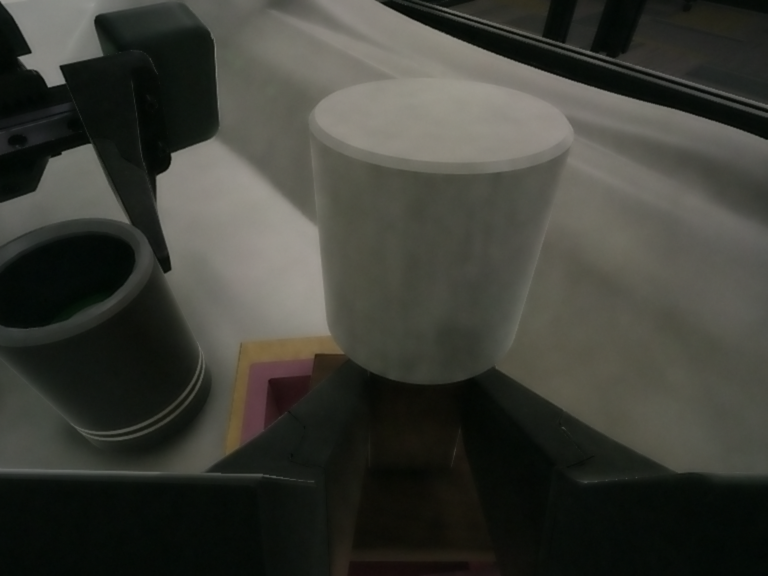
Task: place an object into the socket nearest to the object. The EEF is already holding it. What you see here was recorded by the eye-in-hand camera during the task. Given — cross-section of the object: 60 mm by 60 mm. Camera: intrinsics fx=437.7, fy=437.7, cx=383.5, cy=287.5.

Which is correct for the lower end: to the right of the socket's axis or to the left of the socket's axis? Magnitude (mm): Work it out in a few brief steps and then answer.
Lower end at (407, 447), socket at (364, 459)
Gap along the axis ≈ 5.8 mm
Pushed straight in, it lands at (406, 455)
Its miss has a component of 41.0 px to the right
Scale that way ≈ 3.31 px/mm
Offset = 41.0 / 3.31 = 12.4 mm
Answer: right, 12.4 mm
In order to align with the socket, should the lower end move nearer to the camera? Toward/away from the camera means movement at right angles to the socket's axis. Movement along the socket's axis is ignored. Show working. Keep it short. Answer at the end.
Lower end at (407, 447), socket at (364, 459)
Gap along the axis ≈ 5.8 mm
Pushed straight in, it lands at (406, 455)
Its miss has a component of 5.3 px further from the camera
Scale that way ≈ 3.28 px/mm
Offset = 5.3 / 3.28 = 1.6 mm
Answer: yes
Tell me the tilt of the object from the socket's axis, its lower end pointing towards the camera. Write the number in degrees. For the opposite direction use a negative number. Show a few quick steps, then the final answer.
If it were straight, the object would be seen about 24° from end-on
It's seen about 31° from end-on
Its upper end leans 31 - 24 = 7° further from the camera, so its lower end points nearer to the camera
Answer: 7
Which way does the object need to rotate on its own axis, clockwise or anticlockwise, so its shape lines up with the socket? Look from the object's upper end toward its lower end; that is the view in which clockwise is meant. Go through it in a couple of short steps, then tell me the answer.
Across its lower end, its midline runs from (304, 447) to (509, 448)
Matched to the socket, that would run from (303, 456) to (506, 439)
So it's rolled about 6° clockwise
Answer: anticlockwise
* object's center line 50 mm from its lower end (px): (418, 325)
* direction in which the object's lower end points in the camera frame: [-0.02, 0.77, 0.64]
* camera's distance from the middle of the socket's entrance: 14.2 cm
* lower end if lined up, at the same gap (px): (364, 451)
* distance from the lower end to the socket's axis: 12.5 mm
